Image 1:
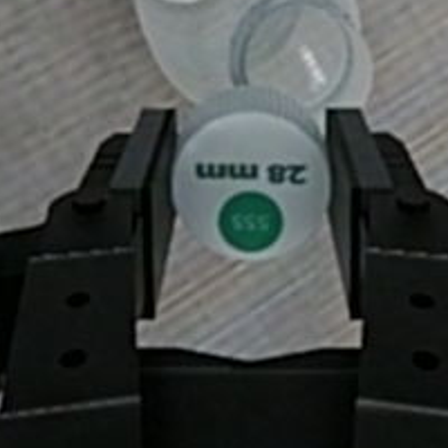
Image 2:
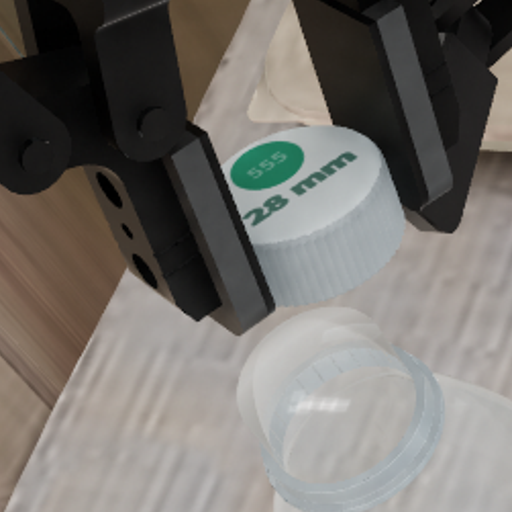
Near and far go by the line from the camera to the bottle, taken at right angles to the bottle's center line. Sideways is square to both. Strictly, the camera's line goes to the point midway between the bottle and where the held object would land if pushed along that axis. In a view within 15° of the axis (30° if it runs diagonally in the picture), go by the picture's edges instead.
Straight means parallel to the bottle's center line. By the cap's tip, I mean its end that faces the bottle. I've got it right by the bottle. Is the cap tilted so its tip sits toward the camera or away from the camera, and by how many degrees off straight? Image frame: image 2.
Tip toward the camera, 6°
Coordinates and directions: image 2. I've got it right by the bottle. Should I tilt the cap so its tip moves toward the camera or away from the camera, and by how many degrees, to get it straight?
Tip away from the camera, 6°
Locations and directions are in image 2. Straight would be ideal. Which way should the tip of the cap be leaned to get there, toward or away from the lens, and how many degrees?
Away from the lens, 6°
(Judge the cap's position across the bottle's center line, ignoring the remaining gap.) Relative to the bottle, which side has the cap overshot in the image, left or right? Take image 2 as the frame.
Right
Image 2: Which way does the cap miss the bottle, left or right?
right
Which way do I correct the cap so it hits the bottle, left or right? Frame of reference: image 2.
left
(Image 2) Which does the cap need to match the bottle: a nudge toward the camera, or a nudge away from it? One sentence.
It needs a nudge toward the camera.
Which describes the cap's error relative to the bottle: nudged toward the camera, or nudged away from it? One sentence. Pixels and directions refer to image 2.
It's nudged away from the camera.
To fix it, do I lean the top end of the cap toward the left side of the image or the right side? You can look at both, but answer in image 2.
Left side
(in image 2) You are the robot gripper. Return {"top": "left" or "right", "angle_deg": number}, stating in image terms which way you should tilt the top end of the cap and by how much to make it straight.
{"top": "left", "angle_deg": 12}
